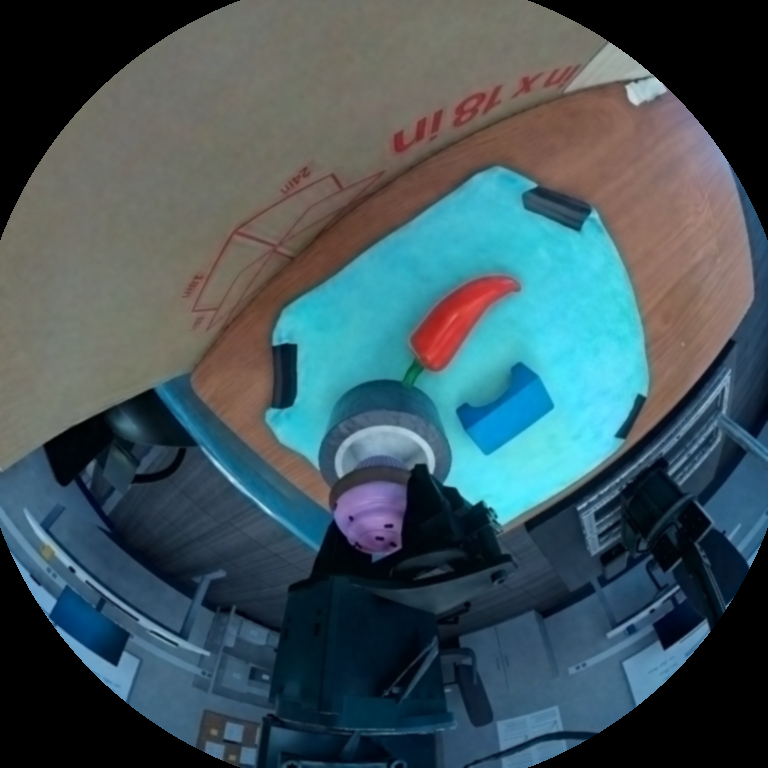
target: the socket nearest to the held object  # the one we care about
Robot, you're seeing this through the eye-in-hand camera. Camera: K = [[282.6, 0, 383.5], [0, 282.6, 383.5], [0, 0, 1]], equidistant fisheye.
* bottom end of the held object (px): (381, 475)
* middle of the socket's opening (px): (385, 467)
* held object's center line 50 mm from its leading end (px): (381, 550)
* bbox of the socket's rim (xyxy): [341, 431, 428, 496]
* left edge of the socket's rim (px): (341, 466)
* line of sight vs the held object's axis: 42 degrees
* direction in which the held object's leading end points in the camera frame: [-0.01, -0.40, 0.92]
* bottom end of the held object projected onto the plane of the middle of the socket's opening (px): (381, 457)
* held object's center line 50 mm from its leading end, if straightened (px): (380, 551)
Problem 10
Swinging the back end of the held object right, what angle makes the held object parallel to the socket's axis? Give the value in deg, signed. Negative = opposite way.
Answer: -1
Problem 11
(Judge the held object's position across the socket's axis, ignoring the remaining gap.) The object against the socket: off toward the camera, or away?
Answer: toward the camera
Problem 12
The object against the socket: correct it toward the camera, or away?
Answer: away
